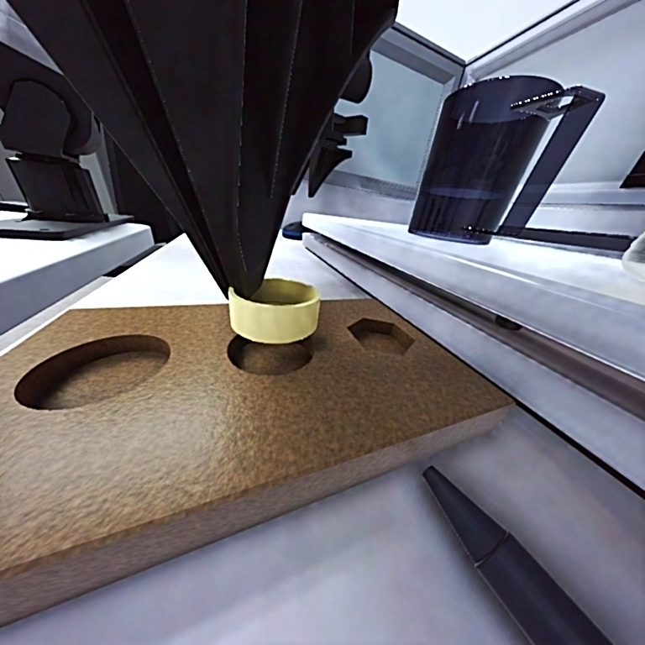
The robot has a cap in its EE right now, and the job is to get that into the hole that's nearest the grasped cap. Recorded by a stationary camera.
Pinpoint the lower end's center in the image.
(275, 322)

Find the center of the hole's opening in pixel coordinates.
(273, 345)

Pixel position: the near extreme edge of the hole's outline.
(272, 375)

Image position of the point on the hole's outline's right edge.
(314, 344)

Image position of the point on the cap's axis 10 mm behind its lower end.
(276, 298)

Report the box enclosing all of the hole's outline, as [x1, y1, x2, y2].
[226, 324, 314, 375]

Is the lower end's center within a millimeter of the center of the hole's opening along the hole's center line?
No

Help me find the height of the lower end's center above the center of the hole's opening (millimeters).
9.2

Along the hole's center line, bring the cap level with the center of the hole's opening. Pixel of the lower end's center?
(275, 342)

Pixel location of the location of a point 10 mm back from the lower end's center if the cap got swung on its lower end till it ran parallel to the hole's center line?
(276, 298)
